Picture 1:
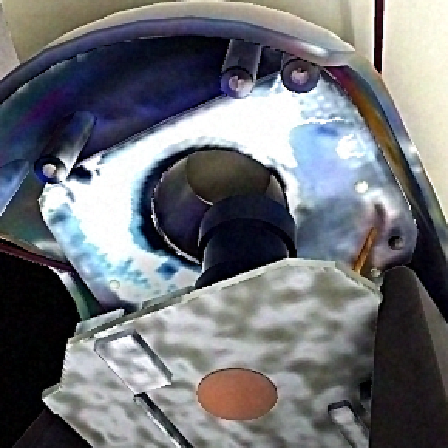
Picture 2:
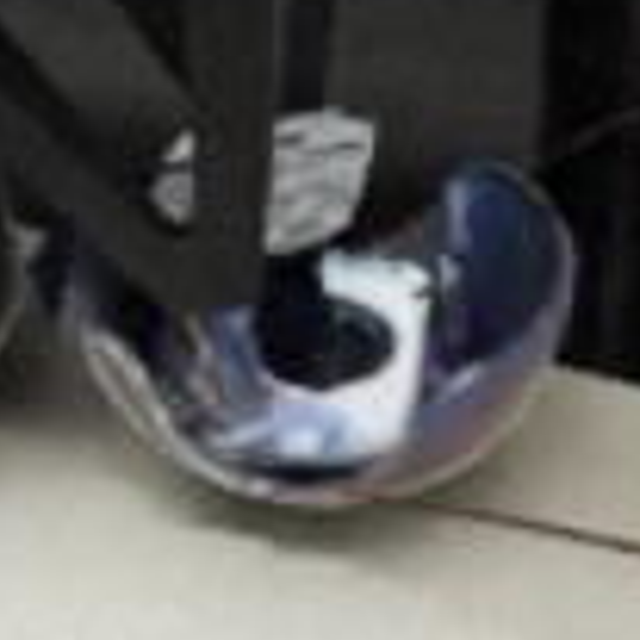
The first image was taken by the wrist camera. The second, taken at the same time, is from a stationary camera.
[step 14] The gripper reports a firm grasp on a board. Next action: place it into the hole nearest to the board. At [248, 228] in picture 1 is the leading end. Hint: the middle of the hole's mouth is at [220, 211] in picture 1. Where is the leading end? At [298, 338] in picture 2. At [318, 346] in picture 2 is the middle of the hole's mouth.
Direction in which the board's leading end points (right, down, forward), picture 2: [0.29, 0.87, 0.39]
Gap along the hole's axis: 5.2 mm
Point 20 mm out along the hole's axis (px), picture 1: [205, 280]
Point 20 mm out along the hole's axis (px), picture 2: [311, 256]
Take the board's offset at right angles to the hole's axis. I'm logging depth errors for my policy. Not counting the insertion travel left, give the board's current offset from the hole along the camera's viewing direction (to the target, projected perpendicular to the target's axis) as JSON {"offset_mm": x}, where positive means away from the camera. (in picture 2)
{"offset_mm": -4.1}
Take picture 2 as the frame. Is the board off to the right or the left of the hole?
It's off to the left.
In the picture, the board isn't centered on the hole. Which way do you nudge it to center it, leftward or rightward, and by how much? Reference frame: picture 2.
Rightward, 3.5 mm
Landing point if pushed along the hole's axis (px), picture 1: [251, 212]
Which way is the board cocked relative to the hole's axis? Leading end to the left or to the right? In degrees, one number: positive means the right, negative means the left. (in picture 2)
9
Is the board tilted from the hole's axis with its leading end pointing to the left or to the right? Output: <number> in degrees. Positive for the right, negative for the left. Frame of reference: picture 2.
9
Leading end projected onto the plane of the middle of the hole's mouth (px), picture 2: [300, 361]
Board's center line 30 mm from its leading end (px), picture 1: [238, 374]
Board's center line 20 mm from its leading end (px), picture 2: [272, 243]
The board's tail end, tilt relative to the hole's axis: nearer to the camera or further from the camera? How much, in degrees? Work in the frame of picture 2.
Further, 5°
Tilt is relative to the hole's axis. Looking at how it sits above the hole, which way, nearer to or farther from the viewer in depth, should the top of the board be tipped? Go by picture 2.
Toward the viewer
